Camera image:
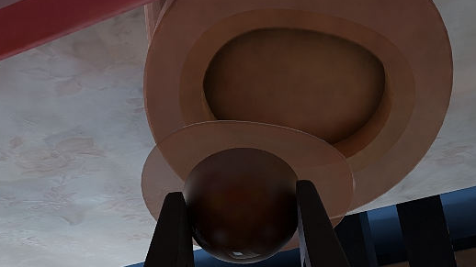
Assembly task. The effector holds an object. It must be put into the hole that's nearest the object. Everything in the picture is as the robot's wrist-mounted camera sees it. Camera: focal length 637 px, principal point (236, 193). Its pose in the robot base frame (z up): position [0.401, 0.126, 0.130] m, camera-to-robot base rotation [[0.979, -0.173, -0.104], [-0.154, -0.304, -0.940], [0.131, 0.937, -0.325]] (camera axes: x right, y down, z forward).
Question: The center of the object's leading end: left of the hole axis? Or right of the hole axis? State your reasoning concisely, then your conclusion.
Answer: Leading end at (248, 188), hole at (297, 98)
Gap along the axis ≈ 33.0 mm
Pushed straight in, it lands at (246, 123)
Its miss has a component of 54.2 px left
Scale that way ≈ 3.66 px/mm
Offset = 54.2 / 3.66 = 14.8 mm
=> left
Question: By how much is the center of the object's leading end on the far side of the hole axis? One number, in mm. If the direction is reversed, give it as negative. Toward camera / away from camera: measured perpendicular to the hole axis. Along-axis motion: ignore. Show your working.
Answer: Leading end at (248, 188), hole at (297, 98)
Gap along the axis ≈ 33.0 mm
Pushed straight in, it lands at (246, 123)
Its miss has a component of 17.9 px farther from the camera
Scale that way ≈ 3.3 px/mm
Offset = 17.9 / 3.3 = 5.4 mm
=> 5.4
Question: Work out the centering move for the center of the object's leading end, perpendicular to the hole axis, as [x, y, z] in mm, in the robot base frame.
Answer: [15.1, 3.5, -2.8]
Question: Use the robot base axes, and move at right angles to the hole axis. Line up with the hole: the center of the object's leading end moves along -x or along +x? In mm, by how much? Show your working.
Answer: Move right ≈ 14.8 mm, along [1.00, -0.05, 0.04]
Move farther from the camera ≈ -5.4 mm, along [-0.06, -0.78, 0.62]
x: 14.8 × 1.0 + -5.4 × -0.06 = 15.1 mm
=> 15.1 mm +x
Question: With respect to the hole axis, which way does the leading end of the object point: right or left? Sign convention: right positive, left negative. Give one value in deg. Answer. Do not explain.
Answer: 0
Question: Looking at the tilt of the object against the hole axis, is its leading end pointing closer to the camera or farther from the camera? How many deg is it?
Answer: 6 deg closer
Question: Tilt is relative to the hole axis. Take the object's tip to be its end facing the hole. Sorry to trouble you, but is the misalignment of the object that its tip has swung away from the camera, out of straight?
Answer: No
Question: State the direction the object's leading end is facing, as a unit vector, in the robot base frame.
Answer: [0.01, -0.53, -0.85]
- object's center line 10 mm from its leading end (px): (250, 216)
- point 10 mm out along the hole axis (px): (301, 115)
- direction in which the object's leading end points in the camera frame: [-0.02, -0.63, 0.78]
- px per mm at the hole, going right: 3.7
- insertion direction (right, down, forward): [-0.01, -0.55, 0.84]
